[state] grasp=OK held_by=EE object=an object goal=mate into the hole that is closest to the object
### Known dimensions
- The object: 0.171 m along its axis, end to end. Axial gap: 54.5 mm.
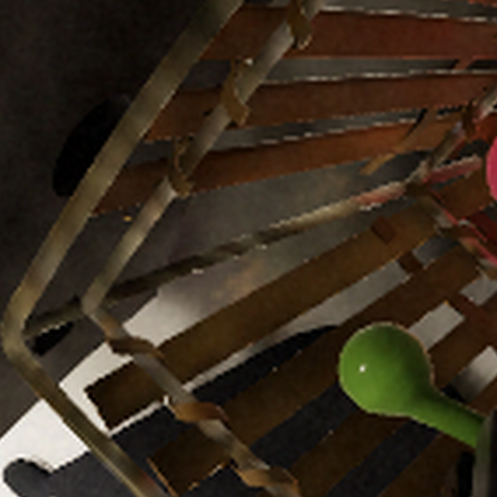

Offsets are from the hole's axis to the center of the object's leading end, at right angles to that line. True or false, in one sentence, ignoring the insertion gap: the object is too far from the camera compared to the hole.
True, it is too far from the camera.
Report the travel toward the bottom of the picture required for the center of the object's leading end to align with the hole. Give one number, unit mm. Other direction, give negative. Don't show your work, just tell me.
3.3
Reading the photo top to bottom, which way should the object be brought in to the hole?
Toward the bottom
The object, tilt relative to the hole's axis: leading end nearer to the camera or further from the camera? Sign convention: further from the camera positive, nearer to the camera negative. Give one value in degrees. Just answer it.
-3
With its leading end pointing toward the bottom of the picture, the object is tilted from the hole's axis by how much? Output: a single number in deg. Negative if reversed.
-1
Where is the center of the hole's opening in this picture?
(92, 147)
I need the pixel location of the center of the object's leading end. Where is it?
(349, 339)
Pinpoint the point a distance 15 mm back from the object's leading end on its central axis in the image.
(418, 397)
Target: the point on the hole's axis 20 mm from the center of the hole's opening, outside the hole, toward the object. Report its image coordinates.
(175, 220)
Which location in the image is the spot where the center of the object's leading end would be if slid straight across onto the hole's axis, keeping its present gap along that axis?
(336, 355)
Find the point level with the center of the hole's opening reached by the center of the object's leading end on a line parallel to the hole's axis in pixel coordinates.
(112, 139)
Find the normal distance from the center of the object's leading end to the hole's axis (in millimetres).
5.5 mm
